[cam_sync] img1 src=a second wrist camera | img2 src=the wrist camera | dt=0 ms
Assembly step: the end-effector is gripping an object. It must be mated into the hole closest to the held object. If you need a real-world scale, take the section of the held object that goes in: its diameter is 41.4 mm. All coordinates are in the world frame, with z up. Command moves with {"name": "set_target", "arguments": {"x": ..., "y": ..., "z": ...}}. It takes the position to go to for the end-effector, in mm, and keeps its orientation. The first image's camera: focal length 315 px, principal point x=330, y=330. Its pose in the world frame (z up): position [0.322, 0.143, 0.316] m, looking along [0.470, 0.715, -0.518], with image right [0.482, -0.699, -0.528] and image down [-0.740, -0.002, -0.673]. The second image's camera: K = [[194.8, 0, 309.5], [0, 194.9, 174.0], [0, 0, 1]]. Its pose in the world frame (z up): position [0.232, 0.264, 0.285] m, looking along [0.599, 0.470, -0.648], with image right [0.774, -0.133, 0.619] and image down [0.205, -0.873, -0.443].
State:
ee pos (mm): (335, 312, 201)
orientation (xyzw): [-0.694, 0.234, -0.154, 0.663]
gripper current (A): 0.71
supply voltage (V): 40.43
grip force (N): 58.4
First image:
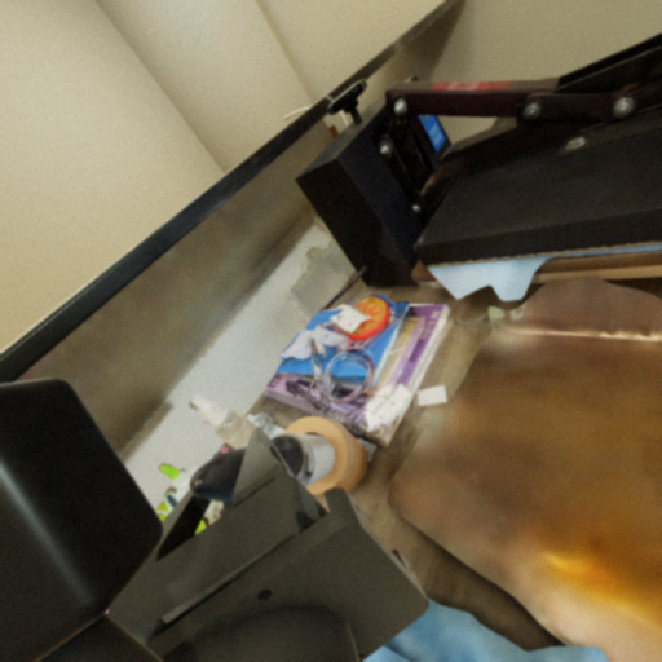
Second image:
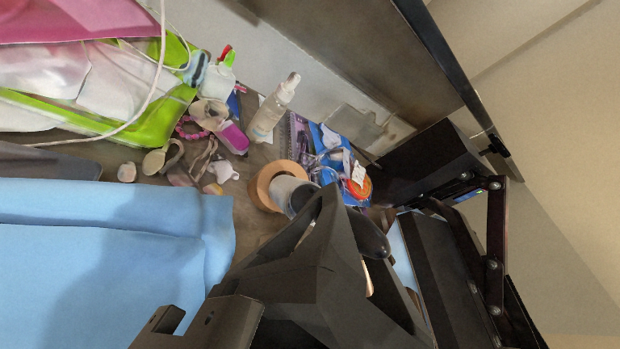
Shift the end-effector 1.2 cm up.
{"name": "set_target", "arguments": {"x": 335, "y": 312, "z": 213}}
